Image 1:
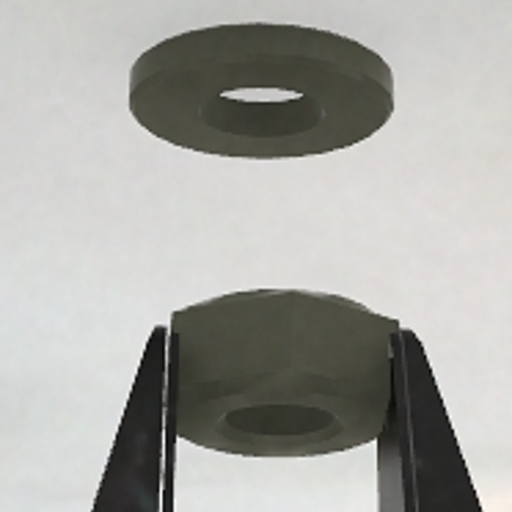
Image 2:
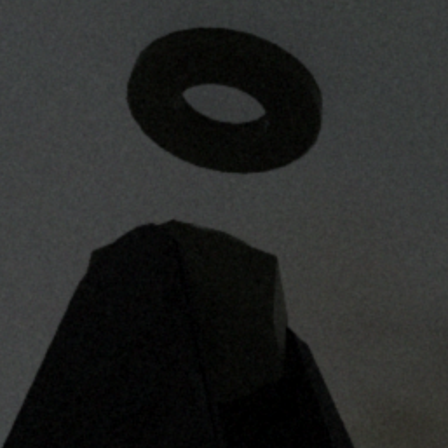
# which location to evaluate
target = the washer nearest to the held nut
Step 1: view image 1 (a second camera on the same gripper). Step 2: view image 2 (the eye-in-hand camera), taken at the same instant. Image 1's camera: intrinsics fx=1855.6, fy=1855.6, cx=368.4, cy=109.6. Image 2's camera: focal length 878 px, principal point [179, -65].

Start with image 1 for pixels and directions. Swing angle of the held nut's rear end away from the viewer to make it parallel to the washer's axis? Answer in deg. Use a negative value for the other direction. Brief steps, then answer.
Leading end at [280, 327]
10 mm back along its center line: [278, 481]
If it were straight, that would be at [279, 485]
The difference has a component of 3.0 px toward the viewer
At about 3.25 px/mm, that's 3.0 / 3.25 = 0.9 mm
Its rear end leans asin(0.9 / 10) = 5° that way, so its leading end points away from the viewer
=> 5

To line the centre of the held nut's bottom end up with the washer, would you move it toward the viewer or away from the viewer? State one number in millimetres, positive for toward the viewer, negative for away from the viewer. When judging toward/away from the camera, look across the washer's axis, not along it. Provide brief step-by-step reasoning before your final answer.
Image 1: leading end at [280, 327], washer at [261, 113]
Image 2: leading end at [192, 275], washer at [220, 115]
Let g be the gap along the axis, d the offset away from image 1's camera, and s the offset to the right in image 1
s ≈ 1.4 mm
In image 1 it looks 13.6 mm out along the axis: 0.92 g + 0.38 d = 13.6
In image 2 it looks 0.5 mm across the axis (right is positive): -0.62 d + 0.78 s = 0.5
Solving: g = 14.4 mm, d = 1.0 mm
=> 1.0

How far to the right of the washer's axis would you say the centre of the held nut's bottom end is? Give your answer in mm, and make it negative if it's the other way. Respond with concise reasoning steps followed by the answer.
Leading end at [280, 327], washer at [261, 113]
Gap along the axis ≈ 14.3 mm
Pushed straight on, it lands at [282, 119]
Its miss has a component of 21.1 px to the right
Scale that way ≈ 15.15 px/mm
Offset = 21.1 / 15.15 = 1.4 mm
=> 1.4
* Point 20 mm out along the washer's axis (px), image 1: [257, 412]
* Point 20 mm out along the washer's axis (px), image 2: [172, 336]
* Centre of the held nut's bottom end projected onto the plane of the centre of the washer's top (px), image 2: [224, 127]

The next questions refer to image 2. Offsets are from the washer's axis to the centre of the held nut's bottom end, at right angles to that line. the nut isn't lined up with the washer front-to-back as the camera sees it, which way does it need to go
forward, toward the camera
